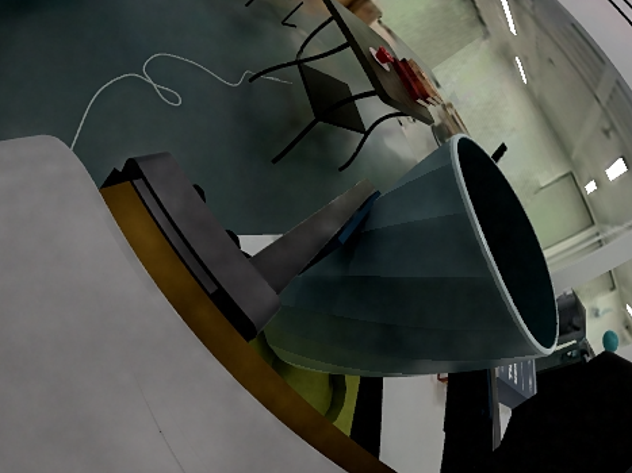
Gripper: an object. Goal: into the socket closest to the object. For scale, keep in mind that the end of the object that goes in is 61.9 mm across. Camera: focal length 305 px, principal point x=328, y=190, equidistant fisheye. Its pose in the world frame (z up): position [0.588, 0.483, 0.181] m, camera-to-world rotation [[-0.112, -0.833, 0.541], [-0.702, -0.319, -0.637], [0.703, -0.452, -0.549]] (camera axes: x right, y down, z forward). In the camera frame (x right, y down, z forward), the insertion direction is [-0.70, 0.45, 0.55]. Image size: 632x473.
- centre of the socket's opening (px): x=311, y=385
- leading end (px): x=305, y=321
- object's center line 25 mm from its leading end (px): x=331, y=312
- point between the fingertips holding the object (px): x=419, y=276
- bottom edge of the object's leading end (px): x=312, y=369
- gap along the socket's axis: 14 mm
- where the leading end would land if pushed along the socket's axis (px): x=290, y=324
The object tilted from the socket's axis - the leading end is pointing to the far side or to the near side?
far side
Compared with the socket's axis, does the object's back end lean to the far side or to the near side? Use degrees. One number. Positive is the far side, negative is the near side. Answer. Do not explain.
-6
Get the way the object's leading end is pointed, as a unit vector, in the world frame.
[0.00, -0.10, -0.99]
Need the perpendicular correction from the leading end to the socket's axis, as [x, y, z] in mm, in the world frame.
[-40.3, -11.9, 0.0]
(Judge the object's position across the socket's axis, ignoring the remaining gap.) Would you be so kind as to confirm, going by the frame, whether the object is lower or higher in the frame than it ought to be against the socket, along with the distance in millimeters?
Higher, 41 mm
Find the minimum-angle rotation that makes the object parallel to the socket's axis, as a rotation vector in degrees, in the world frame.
[6, 0, 0]
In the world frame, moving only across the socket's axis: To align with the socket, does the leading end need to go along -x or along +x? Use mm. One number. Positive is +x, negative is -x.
-40
